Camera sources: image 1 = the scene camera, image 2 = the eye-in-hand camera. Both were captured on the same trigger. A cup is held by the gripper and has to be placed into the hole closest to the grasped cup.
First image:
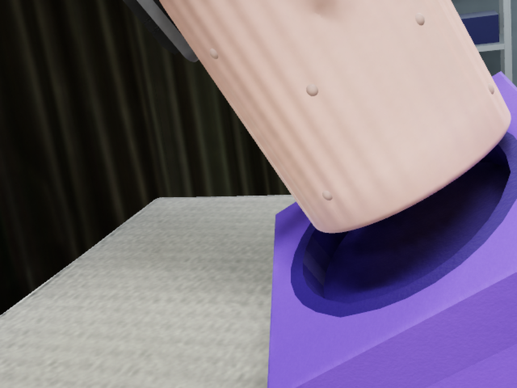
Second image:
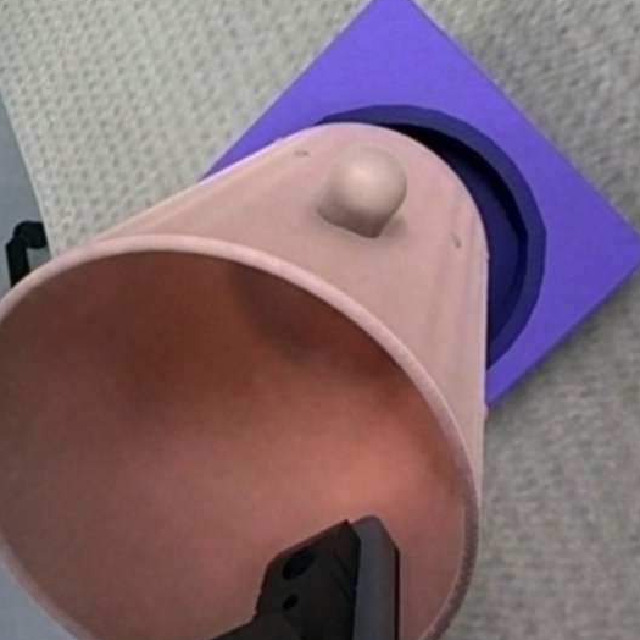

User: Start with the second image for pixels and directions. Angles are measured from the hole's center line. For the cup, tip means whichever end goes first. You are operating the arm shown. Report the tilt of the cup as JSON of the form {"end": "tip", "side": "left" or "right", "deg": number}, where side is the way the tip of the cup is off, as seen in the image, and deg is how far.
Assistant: {"end": "tip", "side": "right", "deg": 11}
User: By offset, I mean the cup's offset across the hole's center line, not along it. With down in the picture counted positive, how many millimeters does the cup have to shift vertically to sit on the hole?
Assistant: 3.8 mm
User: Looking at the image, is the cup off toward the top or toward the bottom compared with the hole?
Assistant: It's off toward the top of the image.
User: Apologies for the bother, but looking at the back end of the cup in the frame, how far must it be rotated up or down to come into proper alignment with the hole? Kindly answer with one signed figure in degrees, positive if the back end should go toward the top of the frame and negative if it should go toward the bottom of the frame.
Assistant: +7°
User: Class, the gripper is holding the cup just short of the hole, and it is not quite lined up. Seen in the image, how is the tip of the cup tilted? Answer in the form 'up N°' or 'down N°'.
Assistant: up 7°
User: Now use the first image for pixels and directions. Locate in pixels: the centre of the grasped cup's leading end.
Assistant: (408, 172)
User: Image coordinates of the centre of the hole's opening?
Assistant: (397, 212)
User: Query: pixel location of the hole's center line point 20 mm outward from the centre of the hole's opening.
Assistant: (365, 170)
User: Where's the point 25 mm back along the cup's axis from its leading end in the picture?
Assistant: (371, 110)
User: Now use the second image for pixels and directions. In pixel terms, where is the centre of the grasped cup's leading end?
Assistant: (354, 252)
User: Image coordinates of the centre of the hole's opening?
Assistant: (393, 257)
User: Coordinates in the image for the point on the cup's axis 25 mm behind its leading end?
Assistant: (331, 288)
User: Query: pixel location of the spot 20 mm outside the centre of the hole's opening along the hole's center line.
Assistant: (394, 276)
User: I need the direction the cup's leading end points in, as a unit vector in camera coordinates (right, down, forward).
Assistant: [0.18, -0.27, 0.95]
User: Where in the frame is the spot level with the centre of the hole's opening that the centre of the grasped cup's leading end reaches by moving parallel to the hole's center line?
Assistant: (355, 245)
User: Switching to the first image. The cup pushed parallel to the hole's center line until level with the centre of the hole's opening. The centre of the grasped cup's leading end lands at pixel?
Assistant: (421, 189)
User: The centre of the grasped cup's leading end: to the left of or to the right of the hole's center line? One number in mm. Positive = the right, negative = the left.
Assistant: 11.3
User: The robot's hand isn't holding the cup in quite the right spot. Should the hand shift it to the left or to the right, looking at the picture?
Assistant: It should shift it to the left.
